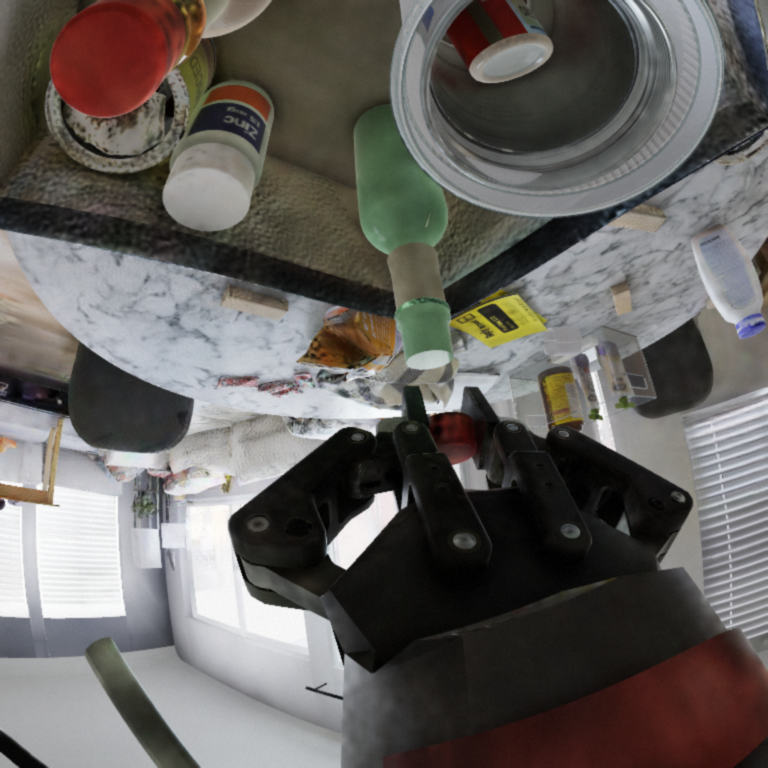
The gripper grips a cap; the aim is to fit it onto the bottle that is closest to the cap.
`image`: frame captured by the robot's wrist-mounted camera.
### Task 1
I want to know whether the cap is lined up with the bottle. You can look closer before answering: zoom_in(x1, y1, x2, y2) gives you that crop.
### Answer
zoom_in(350, 280, 540, 470)
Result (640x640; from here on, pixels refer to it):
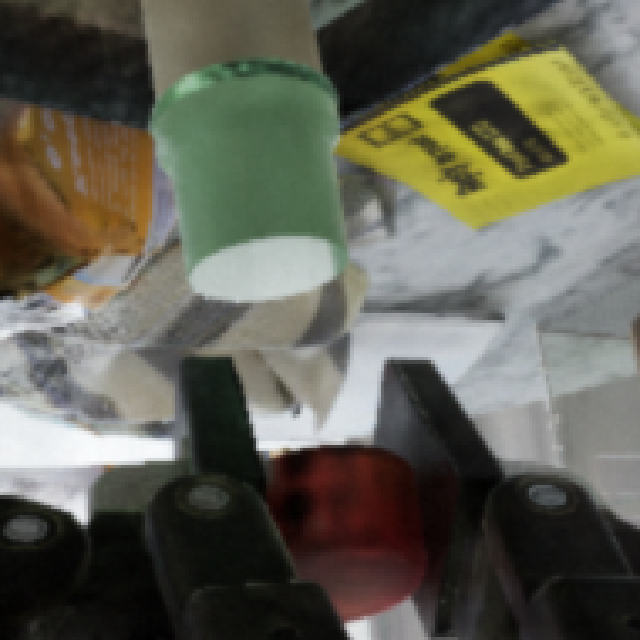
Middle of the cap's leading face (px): (320, 493)
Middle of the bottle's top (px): (268, 271)
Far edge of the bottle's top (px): (273, 300)
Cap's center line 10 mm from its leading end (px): (330, 565)
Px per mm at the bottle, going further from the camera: 2.9
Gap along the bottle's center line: 30.4 mm
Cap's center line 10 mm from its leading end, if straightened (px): (331, 572)
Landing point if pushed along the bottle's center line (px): (287, 268)
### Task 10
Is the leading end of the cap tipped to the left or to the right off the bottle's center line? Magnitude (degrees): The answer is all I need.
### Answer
0°
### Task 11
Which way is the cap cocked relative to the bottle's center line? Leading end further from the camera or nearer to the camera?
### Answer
Further
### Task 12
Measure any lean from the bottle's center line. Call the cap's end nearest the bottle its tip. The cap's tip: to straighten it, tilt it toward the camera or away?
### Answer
Toward, by 17°.
